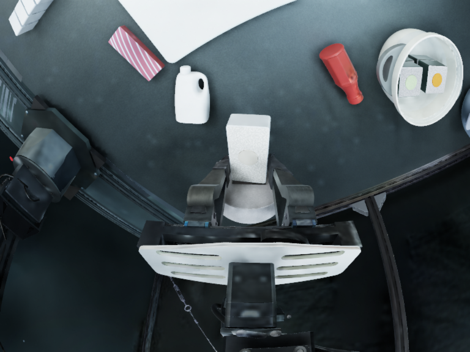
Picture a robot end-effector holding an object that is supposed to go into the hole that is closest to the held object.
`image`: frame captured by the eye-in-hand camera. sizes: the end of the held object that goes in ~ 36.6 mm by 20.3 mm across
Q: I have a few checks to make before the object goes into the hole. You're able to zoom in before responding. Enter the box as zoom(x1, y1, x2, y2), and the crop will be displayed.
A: zoom(180, 100, 280, 200)
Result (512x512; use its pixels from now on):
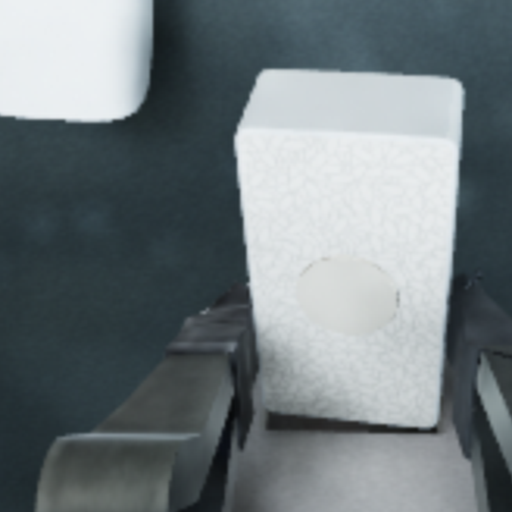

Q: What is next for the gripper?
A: Twist the object 6.6° counterclockwise, as seen from its rear end. Then guide it straight in.

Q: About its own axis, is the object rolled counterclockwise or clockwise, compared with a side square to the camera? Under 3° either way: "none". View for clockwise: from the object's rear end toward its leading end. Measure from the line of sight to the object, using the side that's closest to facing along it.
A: clockwise

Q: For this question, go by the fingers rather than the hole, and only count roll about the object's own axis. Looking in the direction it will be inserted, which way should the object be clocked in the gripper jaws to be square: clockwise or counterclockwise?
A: Counterclockwise

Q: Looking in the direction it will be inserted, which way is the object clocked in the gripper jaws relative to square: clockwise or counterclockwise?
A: Clockwise

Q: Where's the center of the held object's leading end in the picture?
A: (355, 386)

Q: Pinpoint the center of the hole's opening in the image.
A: (353, 391)

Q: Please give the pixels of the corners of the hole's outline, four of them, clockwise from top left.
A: (266, 351), (441, 356), (445, 435), (258, 430)

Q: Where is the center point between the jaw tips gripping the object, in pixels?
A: (353, 307)

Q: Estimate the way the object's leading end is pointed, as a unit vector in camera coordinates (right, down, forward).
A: [0.05, 0.68, 0.73]

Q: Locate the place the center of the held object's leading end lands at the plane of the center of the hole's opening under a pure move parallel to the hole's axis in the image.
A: (355, 391)
